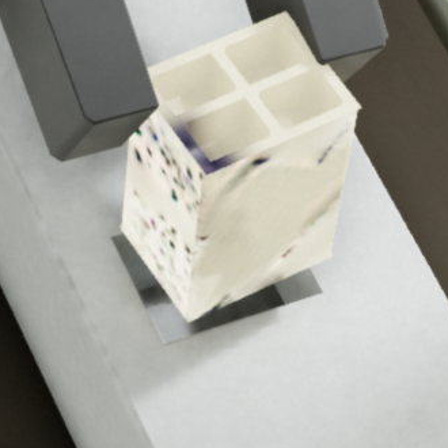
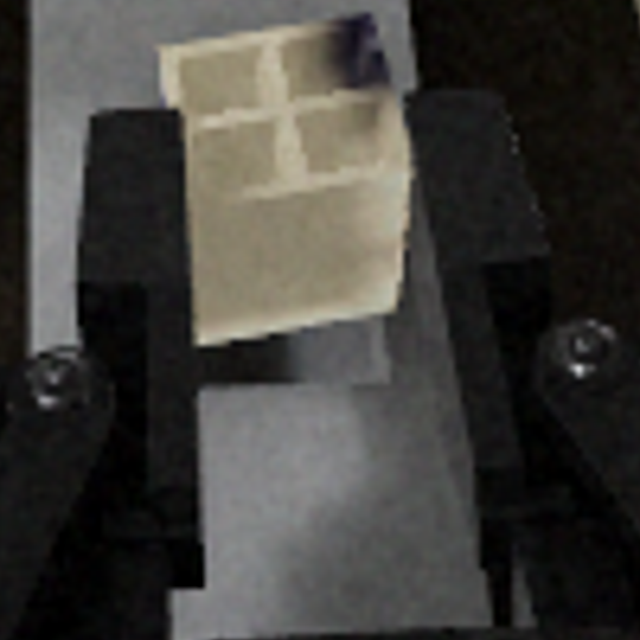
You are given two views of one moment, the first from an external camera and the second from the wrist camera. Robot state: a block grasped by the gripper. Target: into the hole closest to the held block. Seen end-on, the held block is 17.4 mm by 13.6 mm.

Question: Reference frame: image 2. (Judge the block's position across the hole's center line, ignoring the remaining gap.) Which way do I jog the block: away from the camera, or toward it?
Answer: toward

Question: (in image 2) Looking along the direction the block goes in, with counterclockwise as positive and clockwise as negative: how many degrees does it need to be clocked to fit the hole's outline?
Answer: -8°

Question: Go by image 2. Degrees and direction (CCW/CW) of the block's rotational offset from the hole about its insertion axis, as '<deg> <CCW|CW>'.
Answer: 8 CCW

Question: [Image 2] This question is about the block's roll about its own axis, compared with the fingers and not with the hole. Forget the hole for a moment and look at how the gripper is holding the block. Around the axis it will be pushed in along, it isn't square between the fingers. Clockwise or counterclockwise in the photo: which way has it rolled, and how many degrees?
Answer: counterclockwise, 9 degrees

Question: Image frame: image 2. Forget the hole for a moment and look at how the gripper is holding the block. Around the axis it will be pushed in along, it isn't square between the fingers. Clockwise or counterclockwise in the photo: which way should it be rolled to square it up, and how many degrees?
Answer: clockwise, 9 degrees
